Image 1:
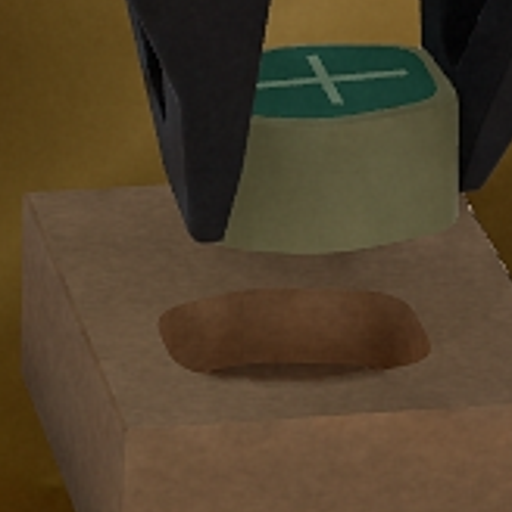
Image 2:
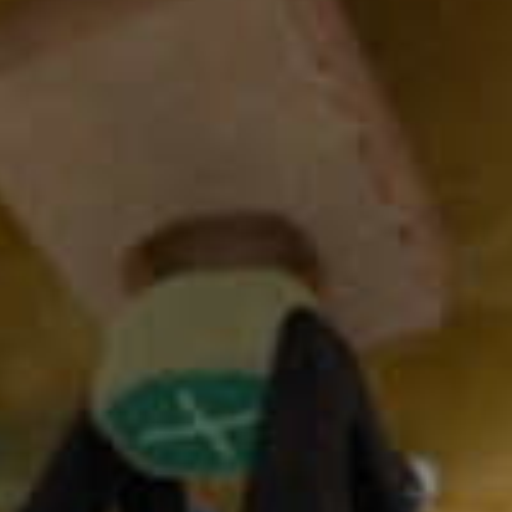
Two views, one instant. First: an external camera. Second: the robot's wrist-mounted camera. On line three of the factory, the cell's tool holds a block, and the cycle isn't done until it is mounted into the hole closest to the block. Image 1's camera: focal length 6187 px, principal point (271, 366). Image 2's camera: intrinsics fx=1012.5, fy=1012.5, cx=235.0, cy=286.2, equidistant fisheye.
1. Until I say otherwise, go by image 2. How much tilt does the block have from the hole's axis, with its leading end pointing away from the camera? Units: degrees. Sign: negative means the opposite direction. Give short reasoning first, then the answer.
Leading end at (222, 336)
10 mm back along its center line: (211, 390)
If it were straight, that would be at (214, 390)
The difference has a component of 0.6 px away from the camera
At about 4.8 px/mm, that's 0.6 / 4.8 = 0.1 mm
Its tail end leans asin(0.1 / 10) = 1° that way, so its leading end points towards the camera
=> -1

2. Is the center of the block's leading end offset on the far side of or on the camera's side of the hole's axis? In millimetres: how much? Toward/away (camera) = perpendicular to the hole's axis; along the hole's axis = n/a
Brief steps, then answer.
Image 2: leading end at (222, 336), hole at (220, 278)
Image 1: leading end at (321, 208), hole at (293, 333)
Let g be the gap along the axis, d the offset away from image 2's camera, and s the offset to the right in image 2
s ≈ 1.7 mm
In image 2 it looks 8.0 mm out along the axis: 0.69 g + 0.72 d - 0.01 s = 8.0
In image 1 it looks 14.7 mm out along the axis: 0.9 g - 0.41 d - 0.15 s = 14.7
Solving: g = 15.1 mm, d = -3.3 mm
=> camera's side, 3.3 mm

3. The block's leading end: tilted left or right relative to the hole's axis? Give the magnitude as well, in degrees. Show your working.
Leading end at (222, 336)
10 mm back along its center line: (211, 390)
If it were straight, that would be at (214, 390)
The difference has a component of 2.7 px left
At about 7.49 px/mm, that's 2.7 / 7.49 = 0.4 mm
Its tail end leans asin(0.4 / 10) = 2° that way, so its leading end points right
=> right, 2 deg
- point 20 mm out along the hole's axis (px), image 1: (298, 178)
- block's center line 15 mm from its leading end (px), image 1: (321, 89)
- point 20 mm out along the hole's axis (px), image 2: (203, 376)
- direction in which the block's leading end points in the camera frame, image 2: [0.14, -0.69, 0.71]
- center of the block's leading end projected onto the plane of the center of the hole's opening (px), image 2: (234, 264)
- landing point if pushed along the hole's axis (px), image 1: (317, 325)

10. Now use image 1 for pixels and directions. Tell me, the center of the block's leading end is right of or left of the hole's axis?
right

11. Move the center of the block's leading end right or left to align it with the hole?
left

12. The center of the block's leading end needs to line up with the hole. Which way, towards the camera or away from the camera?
towards

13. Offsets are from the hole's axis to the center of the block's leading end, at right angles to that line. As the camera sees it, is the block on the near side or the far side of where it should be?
the far side
